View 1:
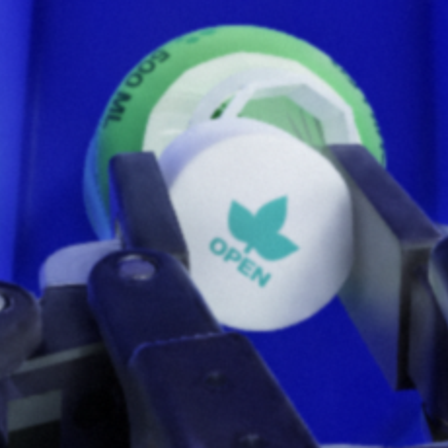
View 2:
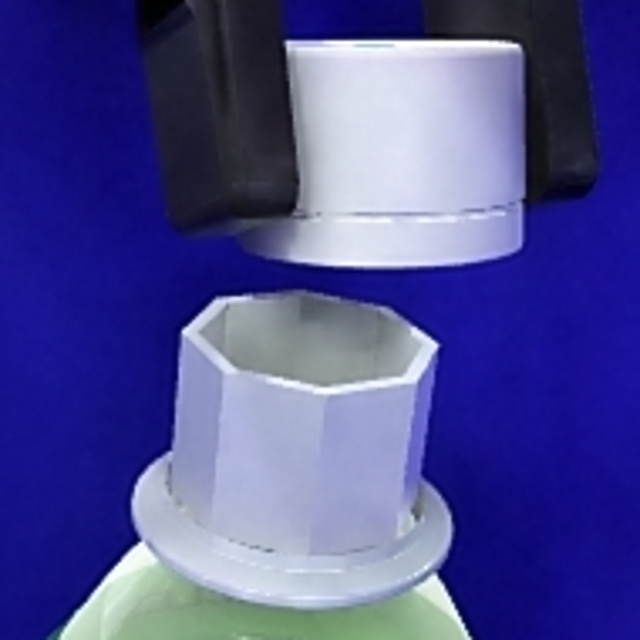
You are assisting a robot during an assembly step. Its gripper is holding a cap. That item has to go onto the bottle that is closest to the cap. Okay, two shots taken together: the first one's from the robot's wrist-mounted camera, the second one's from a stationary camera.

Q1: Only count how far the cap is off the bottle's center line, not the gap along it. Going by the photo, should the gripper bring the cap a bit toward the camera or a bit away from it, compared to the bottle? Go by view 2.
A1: A bit toward the camera, 14.6 mm.
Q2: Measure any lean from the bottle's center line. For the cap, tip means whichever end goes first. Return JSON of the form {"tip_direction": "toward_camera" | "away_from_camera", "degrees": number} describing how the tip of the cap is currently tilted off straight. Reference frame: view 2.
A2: {"tip_direction": "toward_camera", "degrees": 10}
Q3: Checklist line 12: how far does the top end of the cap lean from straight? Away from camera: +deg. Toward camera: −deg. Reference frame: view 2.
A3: 10°
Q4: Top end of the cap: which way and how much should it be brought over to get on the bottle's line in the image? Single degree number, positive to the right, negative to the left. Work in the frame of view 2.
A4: 7°
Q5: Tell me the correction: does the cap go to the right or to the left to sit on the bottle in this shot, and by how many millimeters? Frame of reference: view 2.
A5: To the left, 5.6 millimeters
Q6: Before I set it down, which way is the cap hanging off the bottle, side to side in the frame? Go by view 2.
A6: Right
